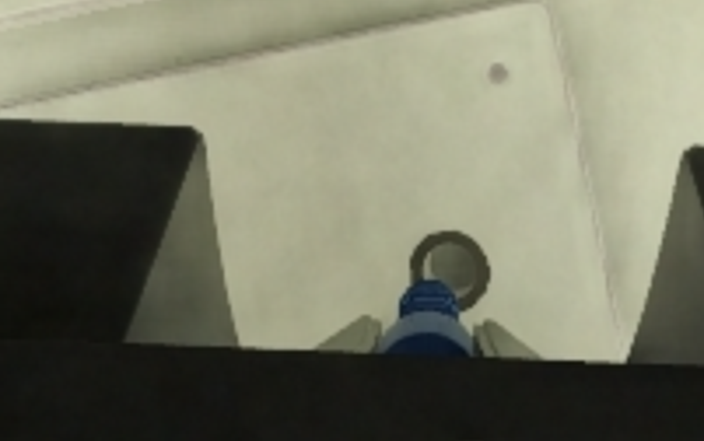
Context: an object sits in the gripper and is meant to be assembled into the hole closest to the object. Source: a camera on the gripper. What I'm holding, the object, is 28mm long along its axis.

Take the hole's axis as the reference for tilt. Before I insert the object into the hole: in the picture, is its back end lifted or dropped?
Dropped

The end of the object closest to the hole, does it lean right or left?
It leans left.

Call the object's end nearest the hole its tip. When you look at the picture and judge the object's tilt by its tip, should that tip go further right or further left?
The tip should go further right.

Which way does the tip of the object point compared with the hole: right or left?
Left
